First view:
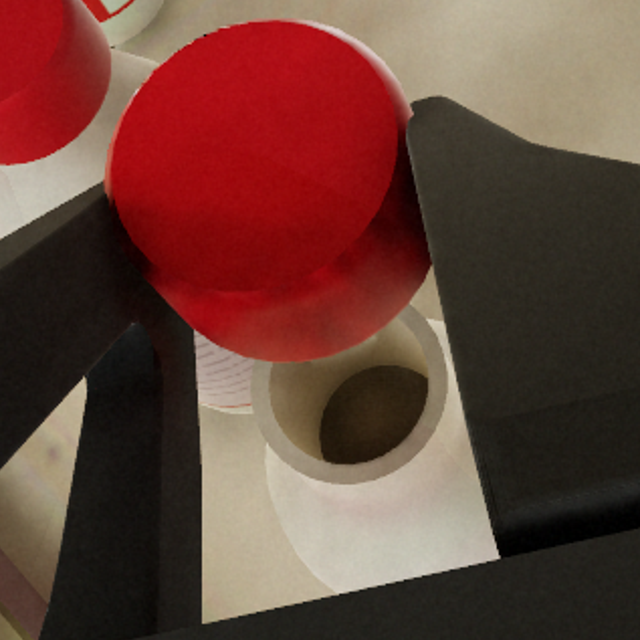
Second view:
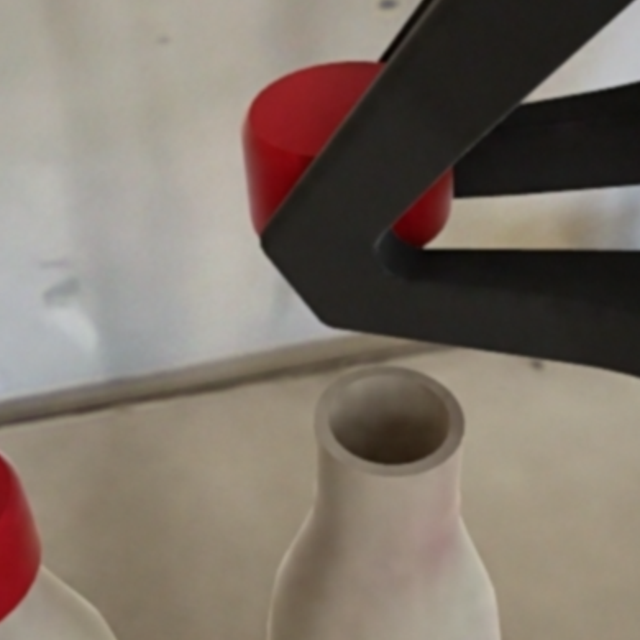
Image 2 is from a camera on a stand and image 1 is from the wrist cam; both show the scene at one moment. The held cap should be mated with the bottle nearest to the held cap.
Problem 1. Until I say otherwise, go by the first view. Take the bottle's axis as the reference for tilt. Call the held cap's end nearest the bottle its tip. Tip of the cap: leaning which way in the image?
Right

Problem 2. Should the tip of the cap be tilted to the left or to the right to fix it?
The tip should be tilted to the left.

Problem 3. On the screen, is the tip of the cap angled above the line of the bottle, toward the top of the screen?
No

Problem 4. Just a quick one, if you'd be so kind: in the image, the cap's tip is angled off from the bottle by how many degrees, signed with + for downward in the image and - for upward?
+1.9°

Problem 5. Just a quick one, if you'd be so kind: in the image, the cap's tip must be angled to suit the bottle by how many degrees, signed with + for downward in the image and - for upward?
-1.9°

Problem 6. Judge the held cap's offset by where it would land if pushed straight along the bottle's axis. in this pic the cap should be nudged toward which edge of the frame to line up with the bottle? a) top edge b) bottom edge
b

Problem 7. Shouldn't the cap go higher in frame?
No

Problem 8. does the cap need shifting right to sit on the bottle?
no
